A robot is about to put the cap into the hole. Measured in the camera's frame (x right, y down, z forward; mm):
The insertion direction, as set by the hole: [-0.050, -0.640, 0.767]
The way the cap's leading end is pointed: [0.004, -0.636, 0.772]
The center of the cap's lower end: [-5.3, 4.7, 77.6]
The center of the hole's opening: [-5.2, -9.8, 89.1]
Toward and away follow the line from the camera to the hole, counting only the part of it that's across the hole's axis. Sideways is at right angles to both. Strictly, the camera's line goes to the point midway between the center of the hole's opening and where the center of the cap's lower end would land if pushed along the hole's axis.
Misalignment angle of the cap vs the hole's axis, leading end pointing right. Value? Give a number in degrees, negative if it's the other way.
3.1
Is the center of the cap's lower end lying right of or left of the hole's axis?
Left
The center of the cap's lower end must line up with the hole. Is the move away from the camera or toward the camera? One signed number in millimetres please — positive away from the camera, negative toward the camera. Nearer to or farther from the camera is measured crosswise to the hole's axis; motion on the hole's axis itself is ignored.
-4
